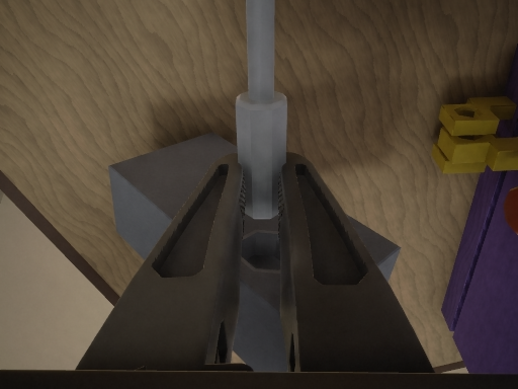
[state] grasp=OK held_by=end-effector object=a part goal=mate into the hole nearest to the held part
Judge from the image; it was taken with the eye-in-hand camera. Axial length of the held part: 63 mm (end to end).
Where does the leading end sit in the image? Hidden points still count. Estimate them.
(262, 208)
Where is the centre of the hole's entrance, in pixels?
(267, 250)
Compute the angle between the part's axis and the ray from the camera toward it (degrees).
55
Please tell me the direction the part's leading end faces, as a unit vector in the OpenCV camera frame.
[0.01, 0.84, 0.54]
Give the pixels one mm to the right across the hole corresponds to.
3.2
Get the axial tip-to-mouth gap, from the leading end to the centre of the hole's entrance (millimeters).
20.0
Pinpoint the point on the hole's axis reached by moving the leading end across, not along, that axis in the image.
(274, 198)
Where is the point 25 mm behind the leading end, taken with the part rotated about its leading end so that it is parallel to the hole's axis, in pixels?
(272, 125)
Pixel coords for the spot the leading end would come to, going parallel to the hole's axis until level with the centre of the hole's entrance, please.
(256, 261)
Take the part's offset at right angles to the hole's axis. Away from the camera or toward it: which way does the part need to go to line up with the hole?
away
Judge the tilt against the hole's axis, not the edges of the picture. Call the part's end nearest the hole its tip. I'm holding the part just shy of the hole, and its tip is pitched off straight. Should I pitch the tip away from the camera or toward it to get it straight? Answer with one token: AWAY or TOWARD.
AWAY
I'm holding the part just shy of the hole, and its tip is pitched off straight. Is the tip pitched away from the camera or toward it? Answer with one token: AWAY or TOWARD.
TOWARD
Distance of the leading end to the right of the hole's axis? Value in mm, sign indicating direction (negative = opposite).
-2.9
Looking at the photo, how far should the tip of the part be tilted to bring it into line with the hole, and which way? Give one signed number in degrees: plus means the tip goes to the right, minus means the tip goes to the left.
-6°
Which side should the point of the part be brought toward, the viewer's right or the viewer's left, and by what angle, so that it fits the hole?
The viewer's left, 6°
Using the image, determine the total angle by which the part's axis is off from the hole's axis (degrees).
7
